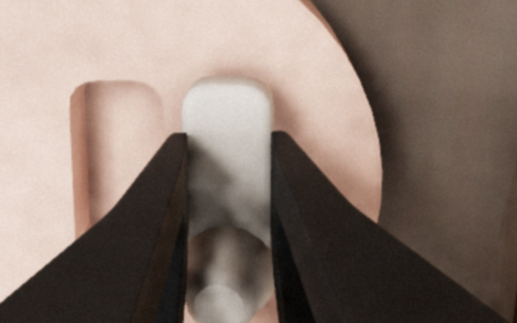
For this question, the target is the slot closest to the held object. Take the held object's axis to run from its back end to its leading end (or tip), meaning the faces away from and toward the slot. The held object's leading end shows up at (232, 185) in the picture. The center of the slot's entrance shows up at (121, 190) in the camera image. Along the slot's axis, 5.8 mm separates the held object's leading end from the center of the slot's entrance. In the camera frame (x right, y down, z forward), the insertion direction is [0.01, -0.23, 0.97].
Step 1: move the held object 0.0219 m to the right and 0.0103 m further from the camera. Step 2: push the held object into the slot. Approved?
Not yet. That move goes the wrong way. Tilt the held object's back end 6 degrees to the right, pivoting on its leading end. Move the held object 0.0219 m to the left and 0.0103 m further from the camera. Then slide it straight in.
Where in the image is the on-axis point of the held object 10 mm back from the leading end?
(225, 209)
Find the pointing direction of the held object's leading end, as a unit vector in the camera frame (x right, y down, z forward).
[0.11, -0.18, 0.98]
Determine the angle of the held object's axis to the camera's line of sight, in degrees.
27 degrees
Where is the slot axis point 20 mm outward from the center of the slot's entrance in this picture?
(97, 245)
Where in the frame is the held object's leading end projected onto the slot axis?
(114, 204)
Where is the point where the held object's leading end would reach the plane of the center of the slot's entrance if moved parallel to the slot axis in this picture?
(233, 171)
